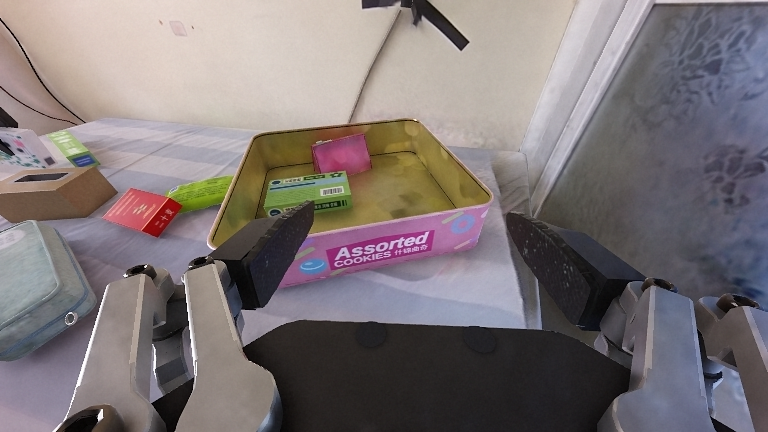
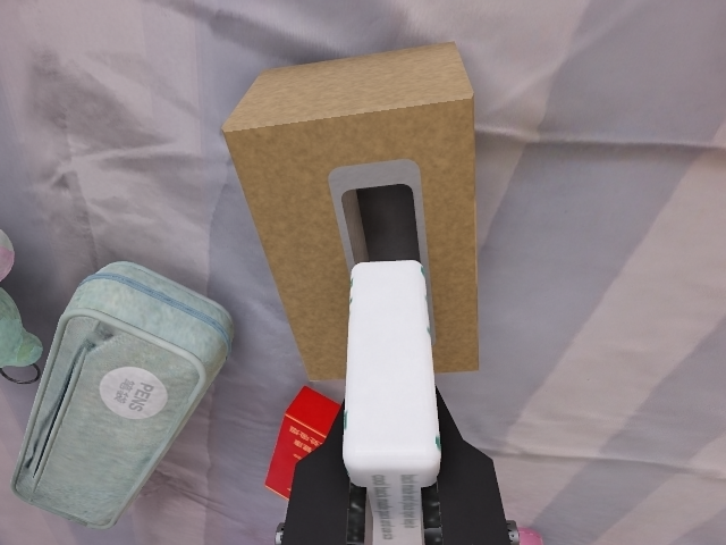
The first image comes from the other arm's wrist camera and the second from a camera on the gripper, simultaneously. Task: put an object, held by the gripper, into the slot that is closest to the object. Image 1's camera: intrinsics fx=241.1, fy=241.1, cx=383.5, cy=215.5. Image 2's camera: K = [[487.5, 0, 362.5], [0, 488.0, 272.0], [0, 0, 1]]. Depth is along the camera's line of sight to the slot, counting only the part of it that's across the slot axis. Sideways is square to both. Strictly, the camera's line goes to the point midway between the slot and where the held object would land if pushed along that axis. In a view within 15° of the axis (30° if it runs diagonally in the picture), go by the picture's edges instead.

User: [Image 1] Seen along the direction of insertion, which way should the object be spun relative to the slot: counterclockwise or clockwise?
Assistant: It should be spun counterclockwise.

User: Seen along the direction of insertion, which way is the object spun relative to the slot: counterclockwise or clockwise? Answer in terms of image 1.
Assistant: It's spun clockwise.

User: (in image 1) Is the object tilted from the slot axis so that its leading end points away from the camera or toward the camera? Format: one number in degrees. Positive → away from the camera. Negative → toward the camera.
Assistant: 6.9

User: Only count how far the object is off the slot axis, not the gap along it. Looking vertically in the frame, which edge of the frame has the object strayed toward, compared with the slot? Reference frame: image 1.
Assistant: The top edge

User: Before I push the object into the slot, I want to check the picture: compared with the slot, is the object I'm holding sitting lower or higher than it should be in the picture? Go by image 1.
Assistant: higher

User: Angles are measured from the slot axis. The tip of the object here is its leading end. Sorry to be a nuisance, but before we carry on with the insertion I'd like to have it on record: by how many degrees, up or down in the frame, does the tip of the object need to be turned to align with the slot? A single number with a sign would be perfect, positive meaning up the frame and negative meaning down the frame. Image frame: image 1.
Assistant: +5.8°

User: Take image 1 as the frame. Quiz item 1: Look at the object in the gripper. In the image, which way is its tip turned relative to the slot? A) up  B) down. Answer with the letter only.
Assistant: B
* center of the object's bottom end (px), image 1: [31, 164]
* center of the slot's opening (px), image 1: [41, 177]
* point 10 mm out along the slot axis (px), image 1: [35, 171]
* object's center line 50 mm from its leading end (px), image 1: [0, 129]
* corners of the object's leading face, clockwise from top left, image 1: [1, 164], [15, 159], [60, 164], [47, 169]
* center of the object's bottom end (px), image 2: [391, 326]
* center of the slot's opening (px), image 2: [388, 270]
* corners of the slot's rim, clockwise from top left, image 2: [339, 190], [411, 182], [428, 334], [370, 338]
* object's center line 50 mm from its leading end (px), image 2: [396, 512]
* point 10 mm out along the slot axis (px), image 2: [388, 291]
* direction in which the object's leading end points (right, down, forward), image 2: [0.02, -0.73, 0.68]
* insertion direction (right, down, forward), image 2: [0.05, -0.62, 0.78]
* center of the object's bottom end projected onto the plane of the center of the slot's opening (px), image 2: [391, 280]
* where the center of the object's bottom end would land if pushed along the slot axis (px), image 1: [45, 177]

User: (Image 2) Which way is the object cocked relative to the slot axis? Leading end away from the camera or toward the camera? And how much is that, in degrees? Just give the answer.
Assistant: toward, 8.8°

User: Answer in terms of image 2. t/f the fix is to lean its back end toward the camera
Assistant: true
